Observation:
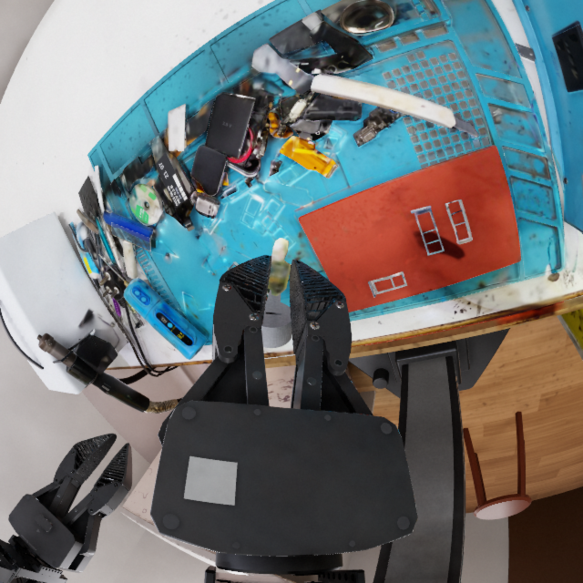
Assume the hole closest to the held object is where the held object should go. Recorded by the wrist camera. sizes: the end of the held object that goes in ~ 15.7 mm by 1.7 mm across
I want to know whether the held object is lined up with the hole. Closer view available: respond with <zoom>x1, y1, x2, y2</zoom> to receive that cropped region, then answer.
<zoom>220, 220, 340, 340</zoom>
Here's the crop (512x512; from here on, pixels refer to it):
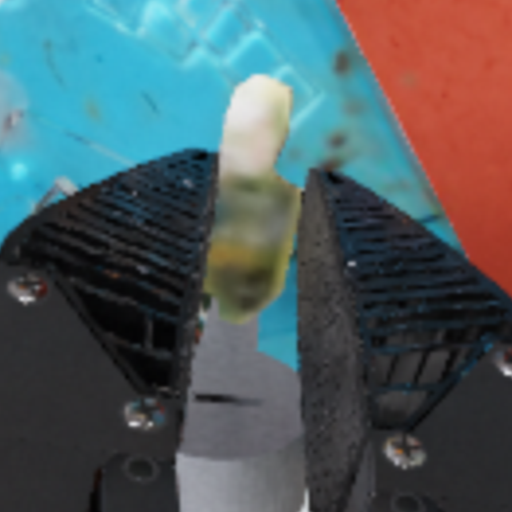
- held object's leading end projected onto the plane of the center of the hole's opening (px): [231, 410]
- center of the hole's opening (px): [218, 398]
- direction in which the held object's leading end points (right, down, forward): [-0.09, 0.86, 0.50]
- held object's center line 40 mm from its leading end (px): [252, 105]
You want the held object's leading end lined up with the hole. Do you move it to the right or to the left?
left
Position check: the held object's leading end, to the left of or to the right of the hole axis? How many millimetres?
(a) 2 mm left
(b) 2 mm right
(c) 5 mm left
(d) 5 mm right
b
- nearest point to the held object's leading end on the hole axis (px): [223, 312]
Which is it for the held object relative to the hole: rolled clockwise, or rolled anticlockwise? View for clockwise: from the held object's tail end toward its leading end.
anticlockwise
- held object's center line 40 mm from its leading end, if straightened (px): [250, 109]
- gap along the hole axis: 19 mm
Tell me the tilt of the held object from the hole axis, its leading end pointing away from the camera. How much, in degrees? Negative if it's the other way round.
-3
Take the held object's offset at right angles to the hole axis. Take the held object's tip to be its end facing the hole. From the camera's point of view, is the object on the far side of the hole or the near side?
The near side
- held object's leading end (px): [236, 323]
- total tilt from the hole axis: 3°
